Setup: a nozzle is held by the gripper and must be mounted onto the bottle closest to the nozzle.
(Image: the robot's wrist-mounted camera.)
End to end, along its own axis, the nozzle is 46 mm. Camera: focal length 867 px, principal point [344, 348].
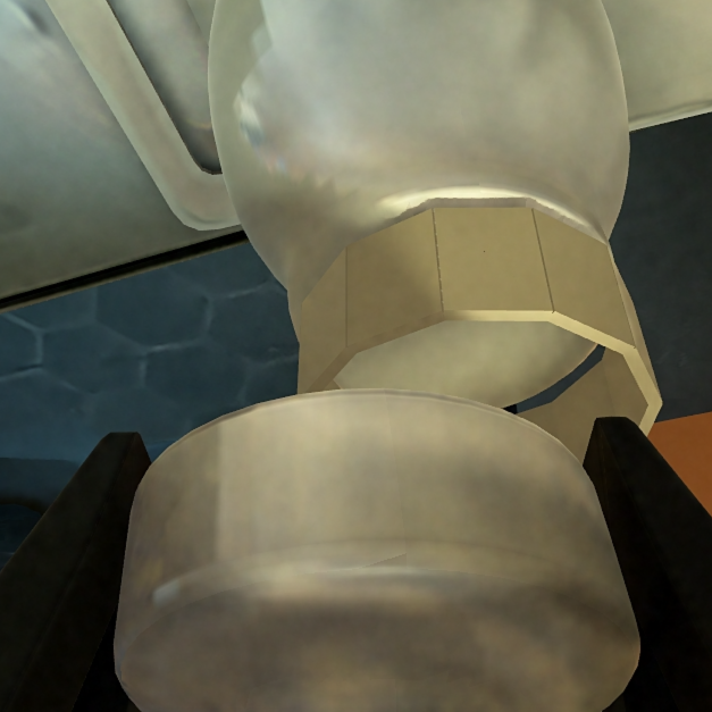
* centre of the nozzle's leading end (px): [363, 518]
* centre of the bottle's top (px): [474, 430]
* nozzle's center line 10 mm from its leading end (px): [362, 616]
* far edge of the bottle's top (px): [472, 520]
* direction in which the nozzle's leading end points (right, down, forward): [0.02, -0.75, 0.66]
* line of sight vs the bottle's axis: 55°
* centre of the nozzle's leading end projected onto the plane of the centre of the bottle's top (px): [361, 417]
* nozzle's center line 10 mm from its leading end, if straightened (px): [364, 616]
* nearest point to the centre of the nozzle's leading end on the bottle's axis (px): [486, 530]
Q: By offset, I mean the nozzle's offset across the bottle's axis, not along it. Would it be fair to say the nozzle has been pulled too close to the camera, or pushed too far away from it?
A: pulled
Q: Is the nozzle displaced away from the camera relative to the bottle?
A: No
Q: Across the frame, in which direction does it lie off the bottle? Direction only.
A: left
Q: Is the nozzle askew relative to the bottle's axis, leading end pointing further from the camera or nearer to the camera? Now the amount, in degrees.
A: 1° further
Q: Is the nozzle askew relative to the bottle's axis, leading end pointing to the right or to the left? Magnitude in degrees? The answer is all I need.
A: 1° right
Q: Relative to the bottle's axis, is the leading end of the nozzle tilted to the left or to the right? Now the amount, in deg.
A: 1° right
